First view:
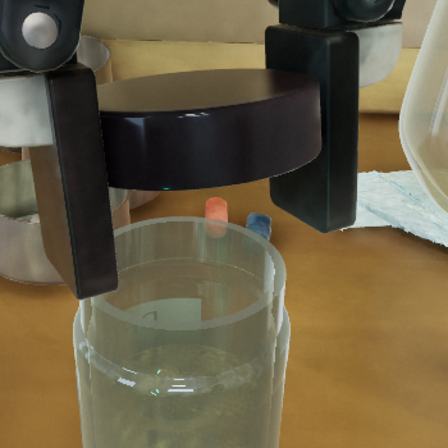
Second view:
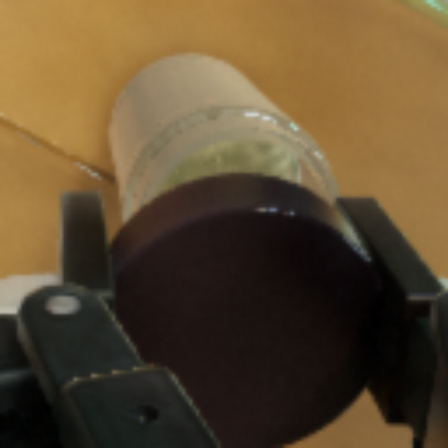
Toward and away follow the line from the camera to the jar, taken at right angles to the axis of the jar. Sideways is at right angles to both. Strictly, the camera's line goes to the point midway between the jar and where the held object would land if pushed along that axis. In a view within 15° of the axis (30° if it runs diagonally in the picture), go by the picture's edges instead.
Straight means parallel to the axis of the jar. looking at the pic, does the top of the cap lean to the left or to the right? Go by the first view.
left

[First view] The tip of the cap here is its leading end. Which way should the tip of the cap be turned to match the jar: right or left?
Left

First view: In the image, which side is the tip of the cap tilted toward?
Right

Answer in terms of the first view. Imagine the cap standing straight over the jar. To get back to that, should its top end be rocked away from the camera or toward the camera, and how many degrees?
Toward the camera, 9.1 degrees.

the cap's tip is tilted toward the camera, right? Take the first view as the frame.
yes

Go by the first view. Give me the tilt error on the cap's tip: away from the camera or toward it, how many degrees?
Toward the camera, 9.1°

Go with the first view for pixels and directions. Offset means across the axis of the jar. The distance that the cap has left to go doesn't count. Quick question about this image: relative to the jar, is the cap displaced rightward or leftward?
It's displaced rightward.

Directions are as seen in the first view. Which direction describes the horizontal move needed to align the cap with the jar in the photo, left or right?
Left

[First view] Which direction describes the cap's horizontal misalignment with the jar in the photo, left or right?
Right

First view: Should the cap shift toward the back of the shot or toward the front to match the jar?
Toward the front
